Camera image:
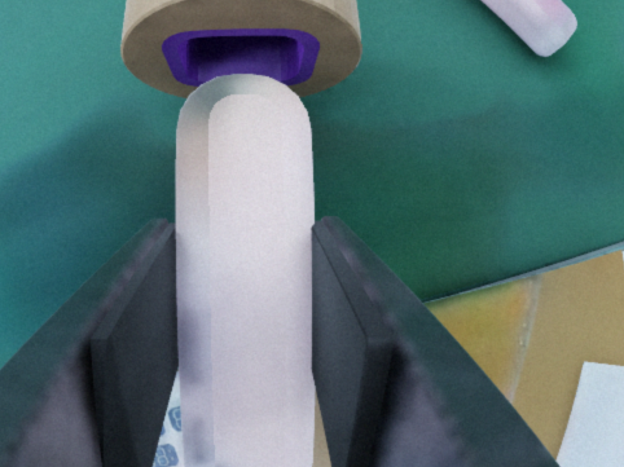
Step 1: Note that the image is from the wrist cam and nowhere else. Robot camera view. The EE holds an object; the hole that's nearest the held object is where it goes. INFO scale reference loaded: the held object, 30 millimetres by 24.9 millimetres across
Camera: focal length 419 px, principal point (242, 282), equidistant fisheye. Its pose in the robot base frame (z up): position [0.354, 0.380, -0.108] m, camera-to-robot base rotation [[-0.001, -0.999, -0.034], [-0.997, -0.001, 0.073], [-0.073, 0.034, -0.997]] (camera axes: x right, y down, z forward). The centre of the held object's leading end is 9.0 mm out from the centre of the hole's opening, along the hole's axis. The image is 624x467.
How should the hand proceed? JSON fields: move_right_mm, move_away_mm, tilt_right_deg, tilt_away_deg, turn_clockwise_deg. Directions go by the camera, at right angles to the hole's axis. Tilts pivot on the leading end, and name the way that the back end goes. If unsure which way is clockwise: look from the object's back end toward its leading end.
{"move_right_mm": -0.1, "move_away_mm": 2.8, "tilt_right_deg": -1, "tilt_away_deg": 0, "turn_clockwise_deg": -4}
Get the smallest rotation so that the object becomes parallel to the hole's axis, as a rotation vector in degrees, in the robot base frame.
[0, 0, -1]
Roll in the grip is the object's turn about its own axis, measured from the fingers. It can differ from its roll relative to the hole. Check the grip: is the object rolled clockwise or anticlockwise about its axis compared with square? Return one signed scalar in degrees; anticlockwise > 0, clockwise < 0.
-4
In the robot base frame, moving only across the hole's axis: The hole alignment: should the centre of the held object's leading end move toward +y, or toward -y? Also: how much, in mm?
+y, 0.3 mm
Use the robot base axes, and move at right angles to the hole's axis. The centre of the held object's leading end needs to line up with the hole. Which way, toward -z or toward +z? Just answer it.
-z
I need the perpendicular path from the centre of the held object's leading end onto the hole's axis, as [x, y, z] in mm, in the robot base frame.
[0.0, 0.3, -2.7]
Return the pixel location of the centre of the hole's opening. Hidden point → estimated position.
(241, 60)
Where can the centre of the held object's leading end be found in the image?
(242, 87)
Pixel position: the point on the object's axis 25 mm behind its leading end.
(243, 185)
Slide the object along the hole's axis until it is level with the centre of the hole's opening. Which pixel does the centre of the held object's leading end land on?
(242, 55)
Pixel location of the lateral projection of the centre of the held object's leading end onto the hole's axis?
(241, 91)
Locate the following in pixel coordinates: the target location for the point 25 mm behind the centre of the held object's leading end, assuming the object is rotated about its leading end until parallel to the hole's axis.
(242, 185)
